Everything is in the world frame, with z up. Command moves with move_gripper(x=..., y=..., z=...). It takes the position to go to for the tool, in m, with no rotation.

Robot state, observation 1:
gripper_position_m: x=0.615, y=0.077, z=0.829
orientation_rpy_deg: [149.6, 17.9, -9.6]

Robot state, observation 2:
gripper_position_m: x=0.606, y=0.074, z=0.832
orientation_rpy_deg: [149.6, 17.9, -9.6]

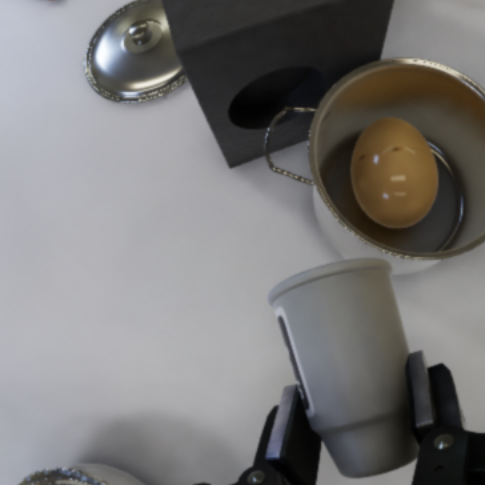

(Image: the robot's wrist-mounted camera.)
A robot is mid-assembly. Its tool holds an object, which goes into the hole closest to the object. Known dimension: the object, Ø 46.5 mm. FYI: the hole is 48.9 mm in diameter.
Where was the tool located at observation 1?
x=0.615, y=0.077, z=0.829
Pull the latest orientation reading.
[149.6, 17.9, -9.6]
